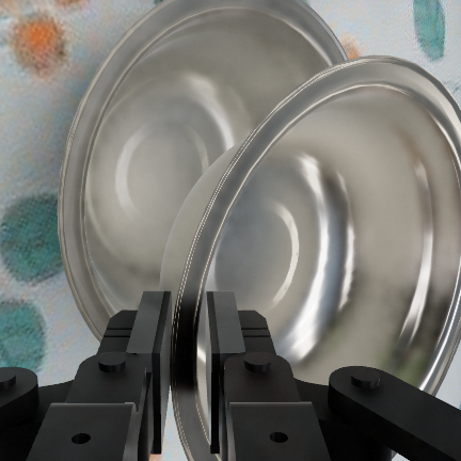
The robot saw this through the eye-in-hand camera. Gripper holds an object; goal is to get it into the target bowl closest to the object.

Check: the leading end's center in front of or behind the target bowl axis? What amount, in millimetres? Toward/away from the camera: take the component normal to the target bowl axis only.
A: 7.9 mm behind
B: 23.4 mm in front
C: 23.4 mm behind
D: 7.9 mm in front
A
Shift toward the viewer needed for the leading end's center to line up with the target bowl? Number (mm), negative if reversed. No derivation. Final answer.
7.9
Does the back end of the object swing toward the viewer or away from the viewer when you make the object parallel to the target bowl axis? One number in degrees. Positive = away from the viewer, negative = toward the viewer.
0
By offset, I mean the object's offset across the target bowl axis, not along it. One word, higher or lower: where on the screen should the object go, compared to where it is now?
higher
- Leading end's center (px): (252, 261)
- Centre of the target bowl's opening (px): (242, 194)
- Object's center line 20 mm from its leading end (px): (296, 276)
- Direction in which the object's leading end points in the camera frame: [-0.65, -0.21, 0.73]
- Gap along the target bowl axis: 5.7 mm
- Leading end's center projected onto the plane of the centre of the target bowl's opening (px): (240, 257)
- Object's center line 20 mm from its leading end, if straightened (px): (296, 276)
